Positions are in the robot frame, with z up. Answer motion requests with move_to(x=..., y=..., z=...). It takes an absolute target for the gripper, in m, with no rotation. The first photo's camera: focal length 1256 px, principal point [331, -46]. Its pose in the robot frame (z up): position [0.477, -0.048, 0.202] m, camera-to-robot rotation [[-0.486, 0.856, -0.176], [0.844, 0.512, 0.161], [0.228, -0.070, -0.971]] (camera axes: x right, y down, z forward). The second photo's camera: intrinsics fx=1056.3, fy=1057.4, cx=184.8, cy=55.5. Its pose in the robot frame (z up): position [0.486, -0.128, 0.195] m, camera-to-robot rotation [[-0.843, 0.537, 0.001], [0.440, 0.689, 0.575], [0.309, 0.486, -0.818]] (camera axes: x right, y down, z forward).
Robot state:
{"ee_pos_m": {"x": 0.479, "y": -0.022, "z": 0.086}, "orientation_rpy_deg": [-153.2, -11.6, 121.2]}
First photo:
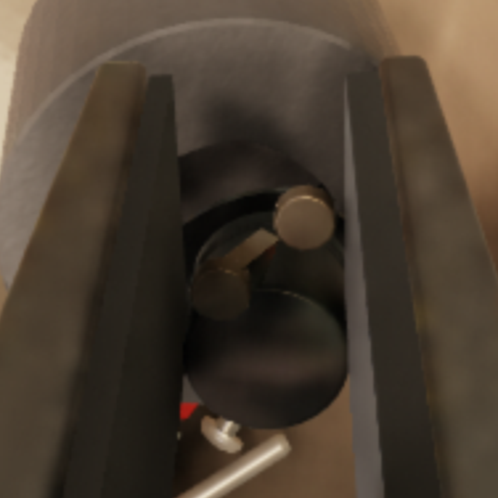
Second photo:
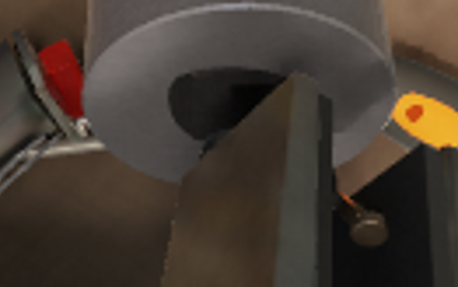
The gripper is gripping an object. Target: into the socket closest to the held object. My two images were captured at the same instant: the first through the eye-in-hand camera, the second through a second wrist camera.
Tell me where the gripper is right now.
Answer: {"x": 0.479, "y": -0.022, "z": 0.086}
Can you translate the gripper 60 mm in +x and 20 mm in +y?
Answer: move_to(x=0.539, y=-0.002, z=0.086)
